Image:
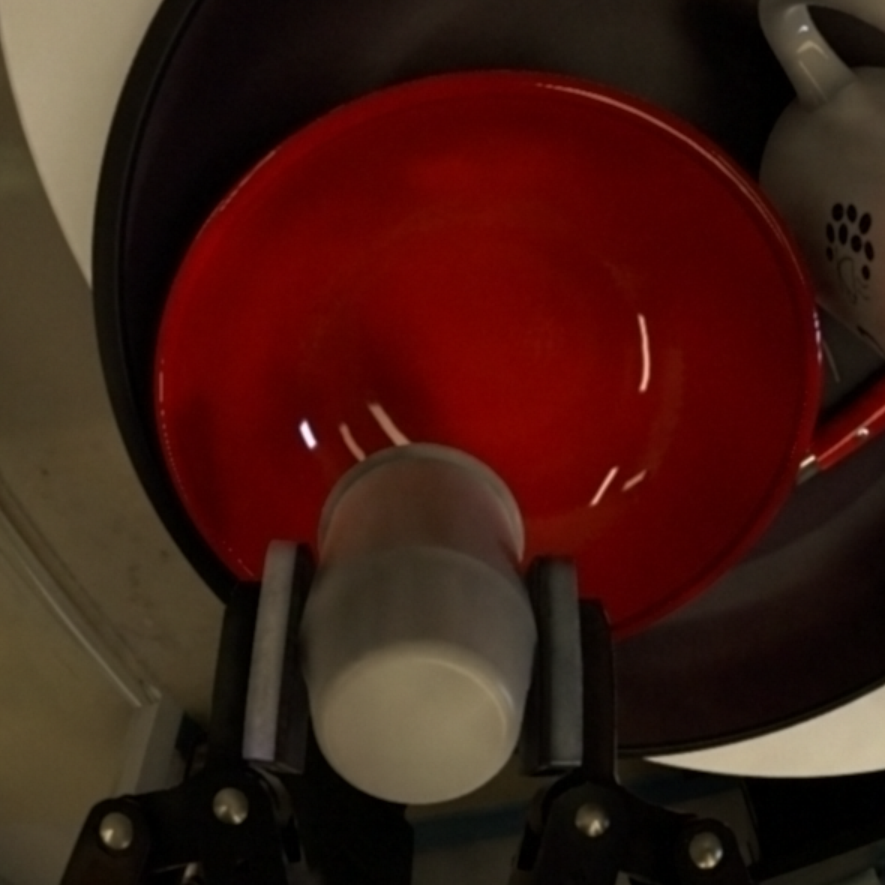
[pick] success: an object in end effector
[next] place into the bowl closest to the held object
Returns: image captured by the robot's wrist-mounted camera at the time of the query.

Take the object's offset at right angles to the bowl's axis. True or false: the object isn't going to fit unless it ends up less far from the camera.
True
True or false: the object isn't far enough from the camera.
False
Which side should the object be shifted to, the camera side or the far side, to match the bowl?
The camera side, 16 mm.
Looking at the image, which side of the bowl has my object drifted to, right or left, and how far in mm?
Left, 19 mm
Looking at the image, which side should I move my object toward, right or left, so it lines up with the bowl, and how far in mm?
Right, 19 mm
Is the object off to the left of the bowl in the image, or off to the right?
It's off to the left.
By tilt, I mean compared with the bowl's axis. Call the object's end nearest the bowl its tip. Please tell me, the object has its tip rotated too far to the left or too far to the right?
Too far to the left.
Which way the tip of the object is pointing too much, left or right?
It points too much to the left.
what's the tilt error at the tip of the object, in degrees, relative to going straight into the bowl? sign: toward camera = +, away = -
-17°
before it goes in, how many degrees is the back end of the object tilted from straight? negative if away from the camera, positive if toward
+17°
